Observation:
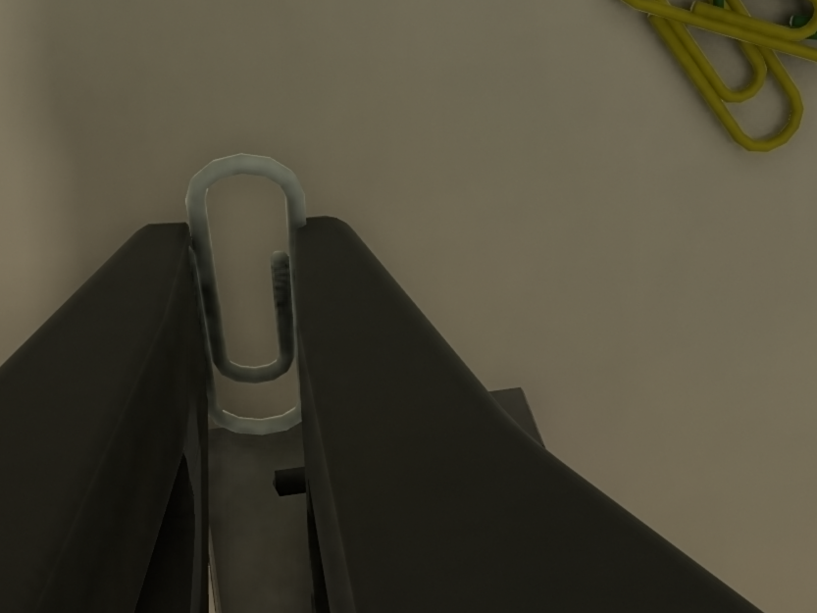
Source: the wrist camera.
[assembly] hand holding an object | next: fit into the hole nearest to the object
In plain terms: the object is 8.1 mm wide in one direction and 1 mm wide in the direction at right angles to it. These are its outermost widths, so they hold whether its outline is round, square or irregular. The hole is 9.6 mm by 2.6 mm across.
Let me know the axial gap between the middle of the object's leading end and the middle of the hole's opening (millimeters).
6 mm
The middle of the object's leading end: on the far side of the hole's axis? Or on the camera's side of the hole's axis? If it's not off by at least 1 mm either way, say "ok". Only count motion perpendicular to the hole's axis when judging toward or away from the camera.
ok
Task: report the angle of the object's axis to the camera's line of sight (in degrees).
31°
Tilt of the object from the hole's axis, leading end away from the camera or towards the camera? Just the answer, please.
Away
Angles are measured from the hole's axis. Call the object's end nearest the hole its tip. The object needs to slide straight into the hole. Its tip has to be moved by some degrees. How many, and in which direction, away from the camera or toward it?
9 degrees, toward the camera.
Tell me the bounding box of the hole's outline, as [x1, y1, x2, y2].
[272, 455, 395, 495]
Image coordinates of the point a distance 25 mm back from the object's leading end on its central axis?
(236, 207)
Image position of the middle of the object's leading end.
(261, 431)
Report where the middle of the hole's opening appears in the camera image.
(334, 475)
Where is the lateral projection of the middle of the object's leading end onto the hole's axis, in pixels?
(334, 423)
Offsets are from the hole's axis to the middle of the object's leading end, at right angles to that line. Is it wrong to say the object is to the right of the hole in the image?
Yes
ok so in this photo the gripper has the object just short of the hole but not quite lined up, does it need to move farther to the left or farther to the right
farther to the right
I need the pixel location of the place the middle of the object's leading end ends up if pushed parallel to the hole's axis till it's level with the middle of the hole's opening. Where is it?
(265, 482)
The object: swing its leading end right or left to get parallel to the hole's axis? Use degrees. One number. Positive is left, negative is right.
+1
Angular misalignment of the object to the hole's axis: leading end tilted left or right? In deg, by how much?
Right, 1°
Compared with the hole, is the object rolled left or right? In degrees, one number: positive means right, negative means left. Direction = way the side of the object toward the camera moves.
-7
